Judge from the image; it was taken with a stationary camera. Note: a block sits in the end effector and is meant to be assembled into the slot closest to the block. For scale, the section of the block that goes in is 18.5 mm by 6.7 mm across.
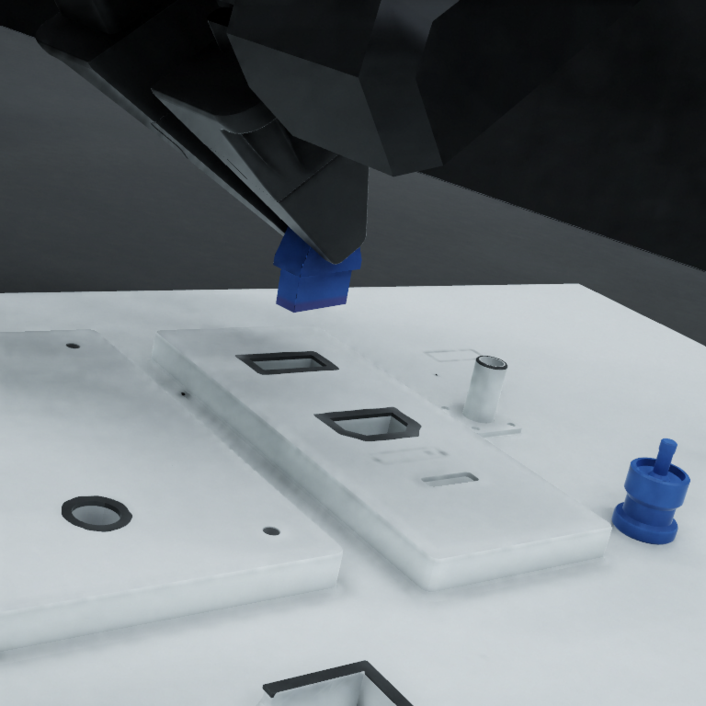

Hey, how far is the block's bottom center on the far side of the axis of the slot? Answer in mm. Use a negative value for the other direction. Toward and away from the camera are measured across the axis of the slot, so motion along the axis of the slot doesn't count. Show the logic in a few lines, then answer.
Bottom at [311, 303], slot at [288, 362]
Gap along the axis ≈ 16.0 mm
Pushed straight in, it lands at [299, 363]
Its miss has a component of 1.5 px away from the camera
Scale that way ≈ 1.36 px/mm
Offset = 1.5 / 1.36 = 1.1 mm
=> 1.1

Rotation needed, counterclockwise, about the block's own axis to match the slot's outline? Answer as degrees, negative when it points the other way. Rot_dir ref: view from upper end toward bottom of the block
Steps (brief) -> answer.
Across its bottom, its midline runs from [302, 299] to [320, 308]
Matched to the slot, that would run from [304, 299] to [318, 308]
So it's rolled about 11° counterclockwise
=> -11

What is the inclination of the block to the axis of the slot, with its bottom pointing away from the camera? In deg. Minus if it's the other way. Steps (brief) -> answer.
If it were straight, the block would be seen about 73° from end-on
It's seen about 72° from end-on
Its upper end leans 73 - 72 = 1° towards the camera, so its bottom points away from the camera
=> 1

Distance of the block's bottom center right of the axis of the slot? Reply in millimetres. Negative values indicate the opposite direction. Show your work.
Bottom at [311, 303], slot at [288, 362]
Gap along the axis ≈ 16.0 mm
Pushed straight in, it lands at [299, 363]
Its miss has a component of 10.9 px right
Scale that way ≈ 3.96 px/mm
Offset = 10.9 / 3.96 = 2.8 mm
=> 2.8

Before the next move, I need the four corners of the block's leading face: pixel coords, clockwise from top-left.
[275, 303], [328, 295], [346, 304], [293, 312]

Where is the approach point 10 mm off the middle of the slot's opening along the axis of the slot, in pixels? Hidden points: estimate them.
[295, 325]

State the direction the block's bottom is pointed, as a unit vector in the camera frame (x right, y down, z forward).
[-0.17, 0.92, 0.35]

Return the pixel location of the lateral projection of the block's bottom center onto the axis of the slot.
[300, 303]
